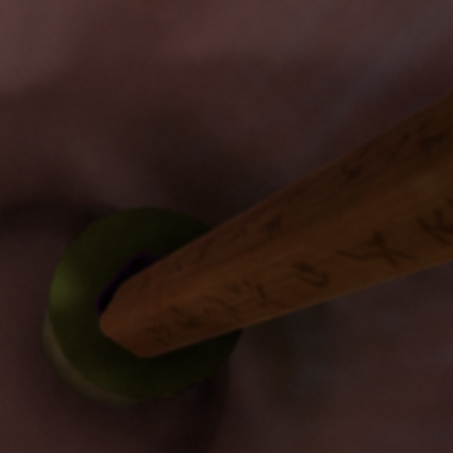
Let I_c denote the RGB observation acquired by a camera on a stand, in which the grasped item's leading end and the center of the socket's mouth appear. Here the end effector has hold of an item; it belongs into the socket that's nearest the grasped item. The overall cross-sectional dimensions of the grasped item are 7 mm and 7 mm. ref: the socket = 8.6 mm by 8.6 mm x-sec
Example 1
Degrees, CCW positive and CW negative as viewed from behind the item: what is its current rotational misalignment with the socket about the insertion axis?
10°

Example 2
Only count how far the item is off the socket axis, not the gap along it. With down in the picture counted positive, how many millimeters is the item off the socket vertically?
2.7 mm

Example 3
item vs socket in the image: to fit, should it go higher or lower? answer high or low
high

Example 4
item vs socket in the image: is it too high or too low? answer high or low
low

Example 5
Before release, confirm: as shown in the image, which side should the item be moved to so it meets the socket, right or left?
Right

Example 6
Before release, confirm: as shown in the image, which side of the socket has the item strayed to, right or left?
Left

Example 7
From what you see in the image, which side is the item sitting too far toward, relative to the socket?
The left

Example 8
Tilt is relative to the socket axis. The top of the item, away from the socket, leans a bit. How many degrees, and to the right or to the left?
15° to the right

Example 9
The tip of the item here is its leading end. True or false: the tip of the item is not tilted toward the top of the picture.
True
